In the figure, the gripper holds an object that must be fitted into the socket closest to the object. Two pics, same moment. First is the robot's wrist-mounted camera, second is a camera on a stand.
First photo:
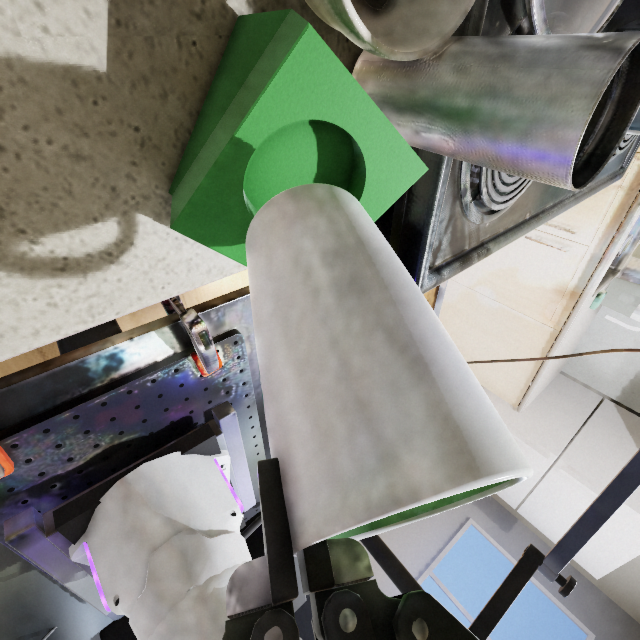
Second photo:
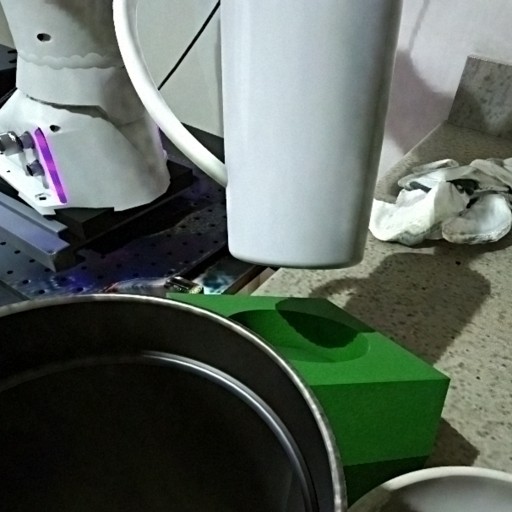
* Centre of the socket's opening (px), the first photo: [306, 188]
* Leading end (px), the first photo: [306, 237]
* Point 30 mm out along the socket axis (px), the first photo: [317, 213]
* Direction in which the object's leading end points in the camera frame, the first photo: [-0.26, -0.78, 0.57]
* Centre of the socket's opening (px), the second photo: [296, 332]
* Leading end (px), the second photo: [295, 258]
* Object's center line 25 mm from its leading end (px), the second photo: [298, 210]
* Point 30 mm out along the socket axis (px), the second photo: [304, 277]
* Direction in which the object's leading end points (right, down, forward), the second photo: [-0.06, 0.96, 0.29]
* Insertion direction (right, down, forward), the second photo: [-0.14, 0.94, 0.30]
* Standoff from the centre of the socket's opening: 37.2 mm
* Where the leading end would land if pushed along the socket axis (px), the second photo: [286, 323]
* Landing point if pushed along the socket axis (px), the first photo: [293, 204]
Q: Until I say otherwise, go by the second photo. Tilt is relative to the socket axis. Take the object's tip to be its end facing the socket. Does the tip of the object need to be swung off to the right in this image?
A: No.
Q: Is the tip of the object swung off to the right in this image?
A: Yes.
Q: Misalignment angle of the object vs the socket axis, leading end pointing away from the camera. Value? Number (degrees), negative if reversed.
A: -1
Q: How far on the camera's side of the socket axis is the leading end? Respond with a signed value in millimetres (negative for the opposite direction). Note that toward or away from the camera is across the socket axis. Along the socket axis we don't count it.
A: -11.9
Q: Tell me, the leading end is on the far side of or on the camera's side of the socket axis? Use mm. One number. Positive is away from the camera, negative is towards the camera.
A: 11.9
